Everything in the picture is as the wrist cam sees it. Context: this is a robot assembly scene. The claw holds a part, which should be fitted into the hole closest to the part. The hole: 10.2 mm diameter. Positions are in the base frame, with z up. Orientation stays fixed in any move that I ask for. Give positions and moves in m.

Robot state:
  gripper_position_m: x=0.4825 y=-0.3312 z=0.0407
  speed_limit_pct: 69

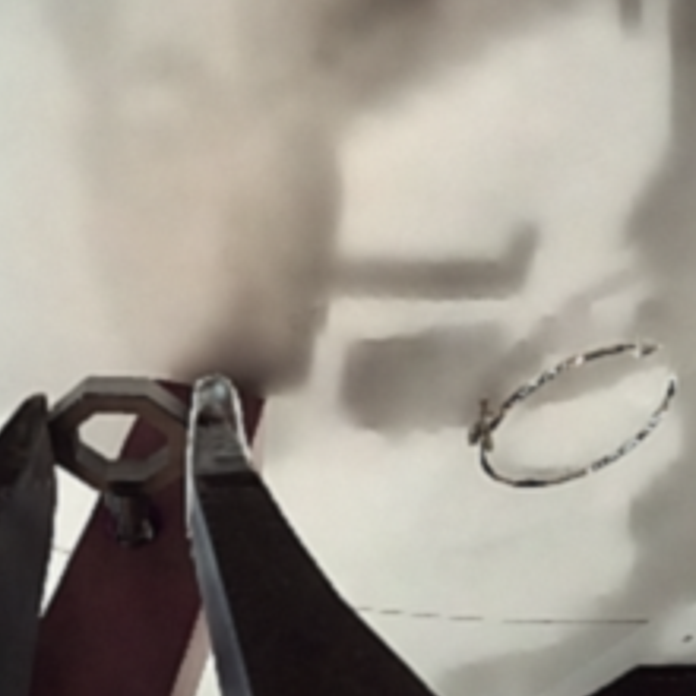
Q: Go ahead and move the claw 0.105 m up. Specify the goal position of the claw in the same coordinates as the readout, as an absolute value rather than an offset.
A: x=0.4825 y=-0.3312 z=0.1457
